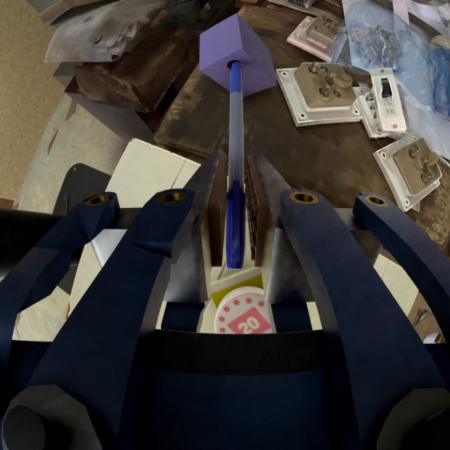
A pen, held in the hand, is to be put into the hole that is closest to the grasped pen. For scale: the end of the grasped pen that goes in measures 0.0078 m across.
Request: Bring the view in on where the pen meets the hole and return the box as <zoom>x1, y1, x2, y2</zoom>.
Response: <zoom>200, 0, 300, 100</zoom>
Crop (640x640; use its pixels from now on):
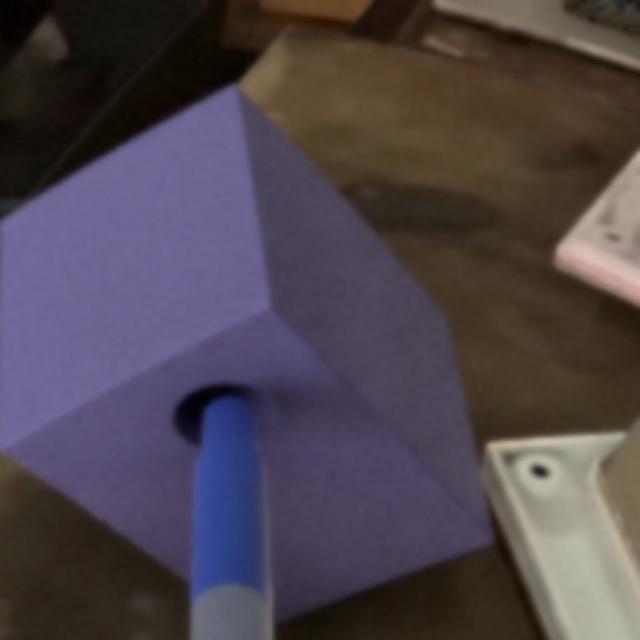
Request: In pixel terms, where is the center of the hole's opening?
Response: [225, 417]
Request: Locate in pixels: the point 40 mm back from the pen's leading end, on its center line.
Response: [231, 631]
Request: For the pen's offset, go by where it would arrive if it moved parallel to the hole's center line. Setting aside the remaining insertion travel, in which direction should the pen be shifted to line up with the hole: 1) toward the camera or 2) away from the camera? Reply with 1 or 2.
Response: 2
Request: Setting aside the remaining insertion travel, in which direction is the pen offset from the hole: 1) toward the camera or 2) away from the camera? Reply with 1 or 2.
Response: 1
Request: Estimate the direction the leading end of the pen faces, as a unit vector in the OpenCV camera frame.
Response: [0.02, -0.97, 0.24]
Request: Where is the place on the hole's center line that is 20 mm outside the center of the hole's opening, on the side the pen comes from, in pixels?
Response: [237, 538]
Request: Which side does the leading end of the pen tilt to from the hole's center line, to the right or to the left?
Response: right
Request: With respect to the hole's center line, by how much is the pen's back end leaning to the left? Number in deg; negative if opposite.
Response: 2.9
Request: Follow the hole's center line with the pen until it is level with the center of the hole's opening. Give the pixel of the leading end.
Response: [227, 393]
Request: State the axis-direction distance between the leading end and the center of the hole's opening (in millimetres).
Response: 3.2 mm
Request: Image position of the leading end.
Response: [229, 411]
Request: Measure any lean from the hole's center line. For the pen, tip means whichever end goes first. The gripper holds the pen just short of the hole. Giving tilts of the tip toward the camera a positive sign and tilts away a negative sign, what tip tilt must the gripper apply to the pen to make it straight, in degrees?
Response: +12.3°
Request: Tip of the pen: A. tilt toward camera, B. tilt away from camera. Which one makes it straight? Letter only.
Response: A
